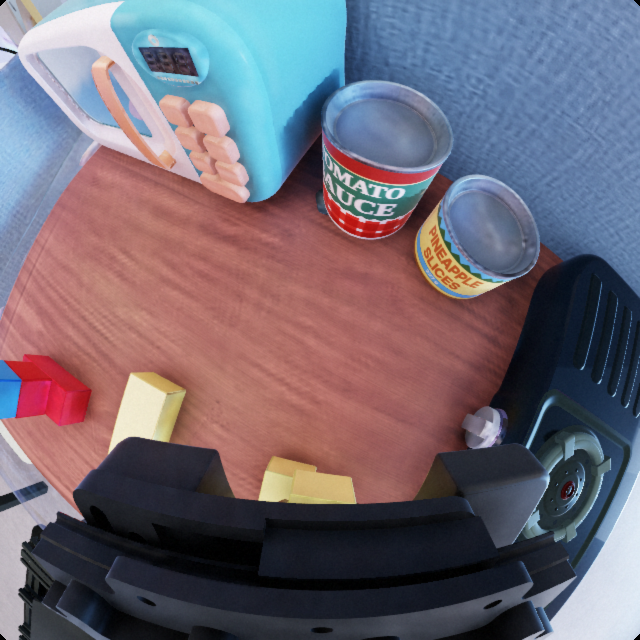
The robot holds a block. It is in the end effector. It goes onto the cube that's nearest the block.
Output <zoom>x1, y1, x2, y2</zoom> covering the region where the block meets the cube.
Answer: <zoom>220, 390, 420, 590</zoom>
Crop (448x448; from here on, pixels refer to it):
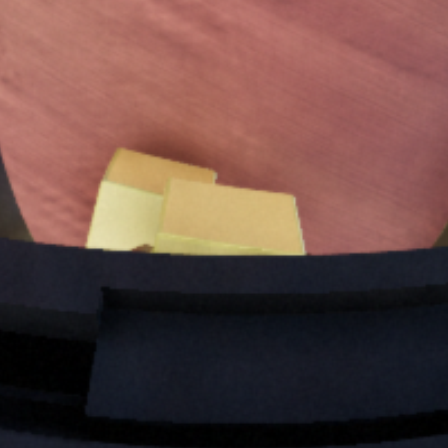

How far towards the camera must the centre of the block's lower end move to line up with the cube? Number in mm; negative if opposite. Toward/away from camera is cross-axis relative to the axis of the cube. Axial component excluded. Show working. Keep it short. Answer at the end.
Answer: Leading end at [220, 236], cube at [145, 244]
Gap along the axis ≈ 5.3 mm
Pushed straight on, it lands at [220, 227]
Its miss has a component of 25.4 px closer to the camera
Scale that way ≈ 3.48 px/mm
Offset = 25.4 / 3.48 = 7.3 mm
So: -7.3

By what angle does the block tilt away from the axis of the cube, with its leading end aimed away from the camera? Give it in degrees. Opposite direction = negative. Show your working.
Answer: If it were straight, the block would be seen about 25° from end-on
It's seen about 29° from end-on
Its tail end leans 29 - 25 = 4° farther from the camera, so its leading end points closer to the camera
So: -4

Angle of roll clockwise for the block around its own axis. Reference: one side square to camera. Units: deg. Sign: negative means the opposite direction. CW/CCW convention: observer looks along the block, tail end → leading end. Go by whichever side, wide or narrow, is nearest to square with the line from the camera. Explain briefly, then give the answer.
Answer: Across its leading end, its midline runs from [156, 226] to [283, 244]
Square to the camera, that would run from [156, 235] to [284, 235]
So it's rolled about 9° clockwise
So: 9

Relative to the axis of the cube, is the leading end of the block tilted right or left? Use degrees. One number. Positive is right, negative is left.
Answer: 0

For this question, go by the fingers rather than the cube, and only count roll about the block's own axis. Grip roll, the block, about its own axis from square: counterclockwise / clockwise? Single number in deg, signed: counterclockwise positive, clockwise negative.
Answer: -8

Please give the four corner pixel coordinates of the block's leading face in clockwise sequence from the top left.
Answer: [165, 174], [295, 193], [271, 291], [148, 273]

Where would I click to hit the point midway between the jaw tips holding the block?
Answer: [213, 261]

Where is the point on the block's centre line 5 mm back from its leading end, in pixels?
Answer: [220, 246]

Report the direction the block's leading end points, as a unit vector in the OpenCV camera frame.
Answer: [0.00, 0.06, 1.00]

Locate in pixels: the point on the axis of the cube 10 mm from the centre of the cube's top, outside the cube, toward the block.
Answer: [141, 262]

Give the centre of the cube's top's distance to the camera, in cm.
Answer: 18.3 cm
